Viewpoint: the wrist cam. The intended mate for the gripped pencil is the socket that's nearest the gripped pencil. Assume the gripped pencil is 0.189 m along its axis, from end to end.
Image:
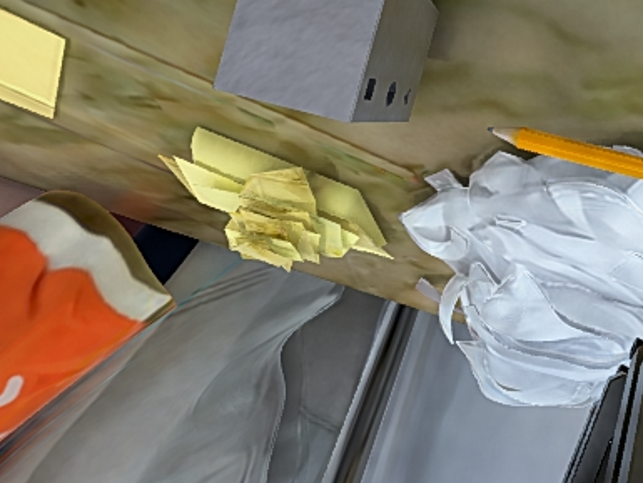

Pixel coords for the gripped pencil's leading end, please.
(487, 128)
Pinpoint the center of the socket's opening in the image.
(391, 94)
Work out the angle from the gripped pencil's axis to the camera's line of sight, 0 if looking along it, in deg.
80
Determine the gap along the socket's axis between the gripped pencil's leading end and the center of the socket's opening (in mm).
33
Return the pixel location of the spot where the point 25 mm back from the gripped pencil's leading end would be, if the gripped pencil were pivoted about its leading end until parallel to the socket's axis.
(556, 147)
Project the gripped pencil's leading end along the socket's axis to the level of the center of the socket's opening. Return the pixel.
(388, 102)
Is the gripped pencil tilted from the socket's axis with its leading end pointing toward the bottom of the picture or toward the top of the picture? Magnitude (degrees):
1° down
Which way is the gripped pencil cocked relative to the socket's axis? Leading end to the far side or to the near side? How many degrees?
7° to the far side
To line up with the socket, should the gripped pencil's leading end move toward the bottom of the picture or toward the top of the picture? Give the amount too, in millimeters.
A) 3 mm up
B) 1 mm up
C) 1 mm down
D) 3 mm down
A
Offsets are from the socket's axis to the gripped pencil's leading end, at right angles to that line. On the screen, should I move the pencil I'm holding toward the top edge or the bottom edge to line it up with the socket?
top
